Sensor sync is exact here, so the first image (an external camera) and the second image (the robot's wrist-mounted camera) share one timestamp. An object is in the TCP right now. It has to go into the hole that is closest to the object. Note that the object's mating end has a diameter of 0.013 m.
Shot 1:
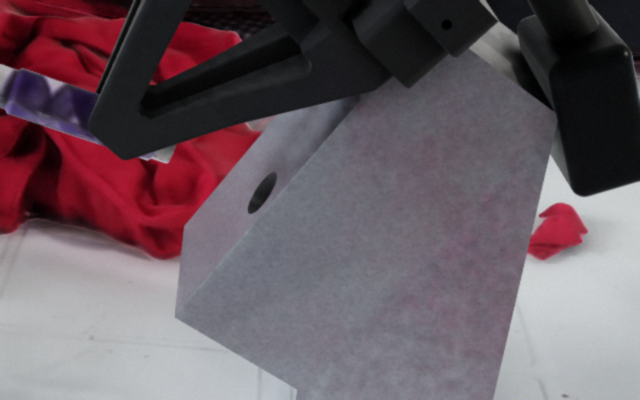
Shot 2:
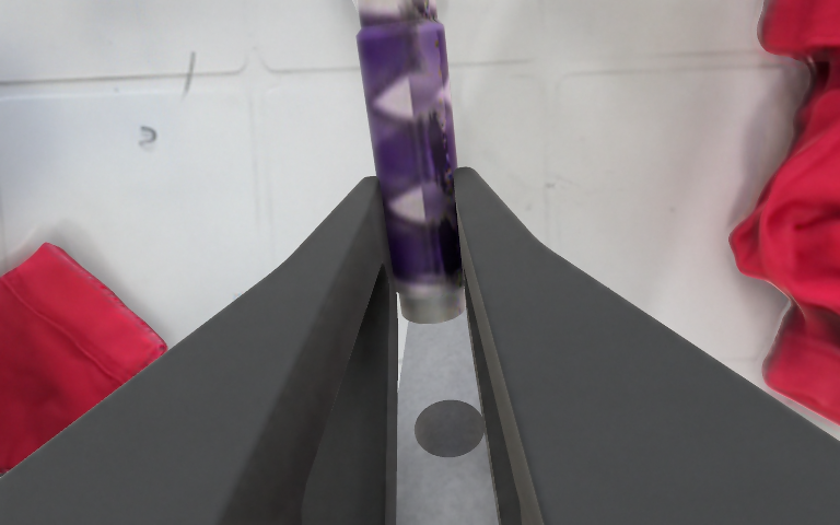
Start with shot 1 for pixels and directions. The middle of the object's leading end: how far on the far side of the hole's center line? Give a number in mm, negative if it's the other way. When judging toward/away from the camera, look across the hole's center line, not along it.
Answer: +0.3
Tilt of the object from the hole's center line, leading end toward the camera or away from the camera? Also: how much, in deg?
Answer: Toward, 4°
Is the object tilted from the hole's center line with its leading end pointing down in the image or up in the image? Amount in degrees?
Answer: Up, 14°
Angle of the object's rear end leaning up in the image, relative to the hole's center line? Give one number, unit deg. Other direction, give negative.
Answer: -14
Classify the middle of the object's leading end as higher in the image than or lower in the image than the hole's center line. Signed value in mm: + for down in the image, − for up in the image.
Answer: +2.1
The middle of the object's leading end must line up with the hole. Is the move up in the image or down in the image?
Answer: Up
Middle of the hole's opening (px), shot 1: (262, 192)
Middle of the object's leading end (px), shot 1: (173, 144)
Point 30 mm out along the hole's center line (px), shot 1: (175, 136)
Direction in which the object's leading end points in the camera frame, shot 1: [0.91, 0.31, 0.26]
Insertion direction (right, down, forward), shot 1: [0.79, 0.52, 0.33]
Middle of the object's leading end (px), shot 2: (433, 309)
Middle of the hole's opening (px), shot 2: (449, 427)
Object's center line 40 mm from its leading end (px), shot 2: (404, 68)
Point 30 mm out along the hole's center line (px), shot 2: (436, 314)
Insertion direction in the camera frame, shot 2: [0.10, 0.80, 0.59]
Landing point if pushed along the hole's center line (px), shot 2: (446, 418)
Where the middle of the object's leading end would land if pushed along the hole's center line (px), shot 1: (258, 199)
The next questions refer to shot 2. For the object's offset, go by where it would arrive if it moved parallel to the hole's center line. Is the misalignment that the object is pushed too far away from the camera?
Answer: Yes
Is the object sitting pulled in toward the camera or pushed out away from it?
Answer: Pushed out away from the camera, 2.1 mm.
